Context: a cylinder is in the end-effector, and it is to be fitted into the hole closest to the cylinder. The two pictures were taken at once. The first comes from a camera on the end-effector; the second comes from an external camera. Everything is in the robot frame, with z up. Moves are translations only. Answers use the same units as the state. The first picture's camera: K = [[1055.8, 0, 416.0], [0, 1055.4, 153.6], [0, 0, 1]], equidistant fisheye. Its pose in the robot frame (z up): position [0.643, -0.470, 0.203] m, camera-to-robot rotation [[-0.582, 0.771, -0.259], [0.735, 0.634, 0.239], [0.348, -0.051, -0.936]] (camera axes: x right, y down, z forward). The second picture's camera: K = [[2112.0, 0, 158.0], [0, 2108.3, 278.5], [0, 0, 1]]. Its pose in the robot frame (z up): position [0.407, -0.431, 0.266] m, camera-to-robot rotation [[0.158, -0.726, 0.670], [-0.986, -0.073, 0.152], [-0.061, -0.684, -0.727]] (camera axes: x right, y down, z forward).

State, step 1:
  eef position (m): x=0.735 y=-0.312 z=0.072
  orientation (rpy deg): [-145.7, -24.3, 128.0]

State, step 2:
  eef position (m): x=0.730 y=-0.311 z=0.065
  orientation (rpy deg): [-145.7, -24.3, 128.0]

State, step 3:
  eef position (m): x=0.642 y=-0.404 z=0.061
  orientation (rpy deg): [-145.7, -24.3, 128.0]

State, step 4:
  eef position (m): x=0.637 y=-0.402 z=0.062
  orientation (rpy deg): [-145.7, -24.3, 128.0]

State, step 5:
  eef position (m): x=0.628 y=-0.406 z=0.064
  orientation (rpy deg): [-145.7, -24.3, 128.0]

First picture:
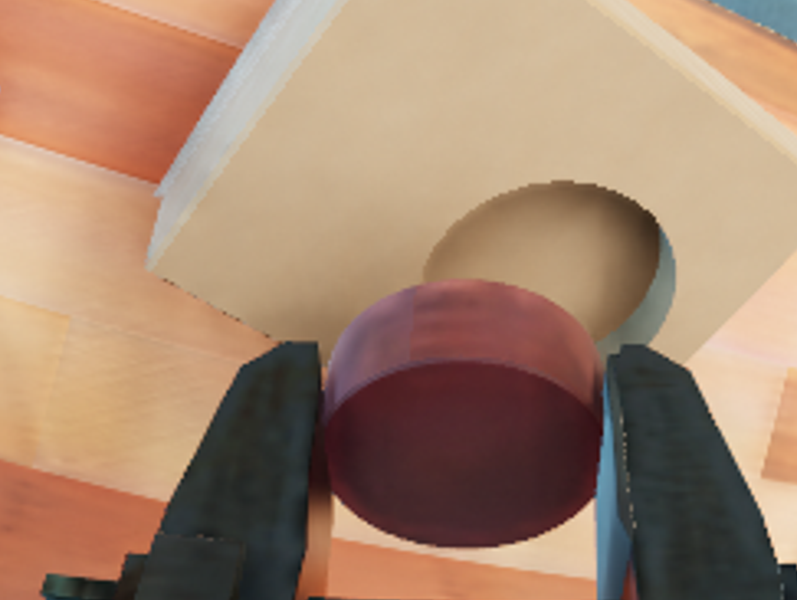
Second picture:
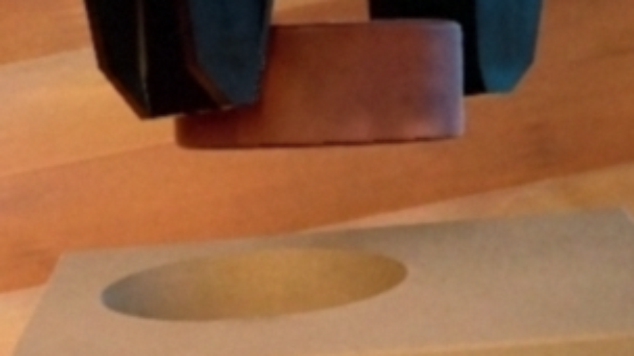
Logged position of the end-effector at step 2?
x=0.730 y=-0.311 z=0.065
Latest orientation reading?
[-145.7, -24.3, 128.0]
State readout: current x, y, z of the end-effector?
x=0.628 y=-0.406 z=0.064
